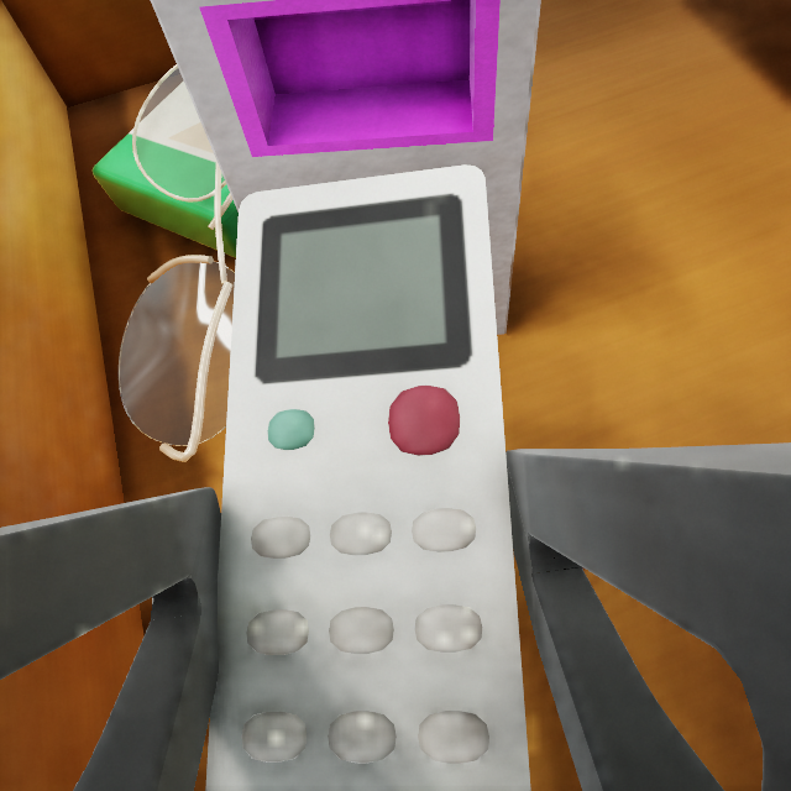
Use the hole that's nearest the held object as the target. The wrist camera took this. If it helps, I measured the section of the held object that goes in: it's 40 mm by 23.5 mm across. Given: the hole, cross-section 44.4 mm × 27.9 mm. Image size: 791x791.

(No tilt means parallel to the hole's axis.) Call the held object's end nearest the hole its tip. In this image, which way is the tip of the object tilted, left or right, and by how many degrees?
Left, 2 degrees
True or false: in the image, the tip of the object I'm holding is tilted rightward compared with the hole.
False
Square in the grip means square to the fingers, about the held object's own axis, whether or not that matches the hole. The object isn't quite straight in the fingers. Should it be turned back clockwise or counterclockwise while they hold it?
It should be turned back clockwise, 6 degrees.
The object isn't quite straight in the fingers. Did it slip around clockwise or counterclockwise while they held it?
It slipped around counterclockwise, 6 degrees.
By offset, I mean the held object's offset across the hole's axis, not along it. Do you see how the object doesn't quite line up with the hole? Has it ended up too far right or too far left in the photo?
It's ended up too far right.
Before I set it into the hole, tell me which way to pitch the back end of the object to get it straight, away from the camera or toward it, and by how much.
Toward the camera by 9°
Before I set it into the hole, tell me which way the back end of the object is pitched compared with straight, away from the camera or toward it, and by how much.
Away from the camera by 9°
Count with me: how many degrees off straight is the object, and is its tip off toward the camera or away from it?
9 degrees, toward the camera.
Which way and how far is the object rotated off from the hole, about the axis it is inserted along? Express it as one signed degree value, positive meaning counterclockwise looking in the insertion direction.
+5°
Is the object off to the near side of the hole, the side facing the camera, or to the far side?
far
